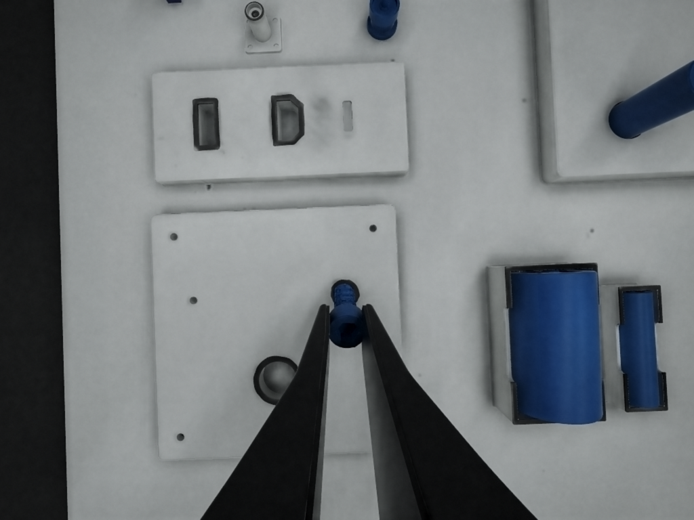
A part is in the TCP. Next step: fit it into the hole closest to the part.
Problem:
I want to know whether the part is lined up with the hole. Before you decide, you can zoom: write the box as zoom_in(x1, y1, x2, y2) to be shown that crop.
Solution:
zoom_in(300, 230, 400, 330)
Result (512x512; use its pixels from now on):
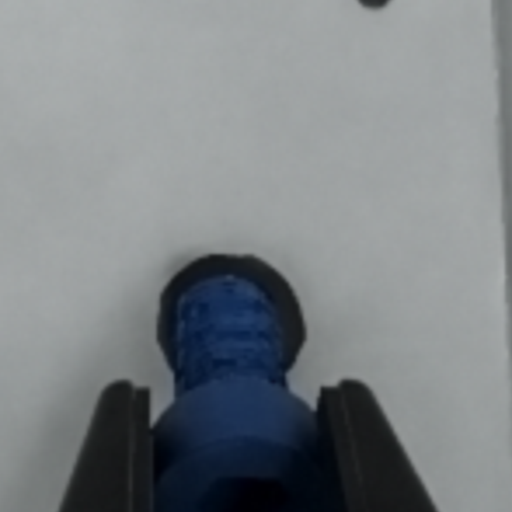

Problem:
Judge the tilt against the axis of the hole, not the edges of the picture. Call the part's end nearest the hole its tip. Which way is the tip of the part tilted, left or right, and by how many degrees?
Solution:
Left, 2 degrees

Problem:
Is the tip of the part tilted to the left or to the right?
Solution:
The tip is tilted to the left.

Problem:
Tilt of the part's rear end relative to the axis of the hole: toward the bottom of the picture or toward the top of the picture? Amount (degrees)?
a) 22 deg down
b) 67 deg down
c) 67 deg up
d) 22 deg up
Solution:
a

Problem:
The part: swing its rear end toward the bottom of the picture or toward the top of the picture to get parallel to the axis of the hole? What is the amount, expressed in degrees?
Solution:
22 deg up

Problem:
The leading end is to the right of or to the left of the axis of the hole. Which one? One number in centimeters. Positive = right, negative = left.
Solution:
-0.03

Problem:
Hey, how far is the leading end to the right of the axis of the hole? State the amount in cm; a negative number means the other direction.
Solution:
-0.03
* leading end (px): x=223, y=320
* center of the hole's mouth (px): x=229, y=325
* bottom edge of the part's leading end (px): x=222, y=367
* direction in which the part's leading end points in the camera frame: [-0.03, -0.35, 0.94]
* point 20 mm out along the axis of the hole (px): x=227, y=345

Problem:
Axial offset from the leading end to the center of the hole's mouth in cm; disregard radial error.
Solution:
Hard to tell when looking along the axis: about 1.40 to 3.10 cm. A look from the side would help.
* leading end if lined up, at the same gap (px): x=227, y=343
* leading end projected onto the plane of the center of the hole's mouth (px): x=226, y=305
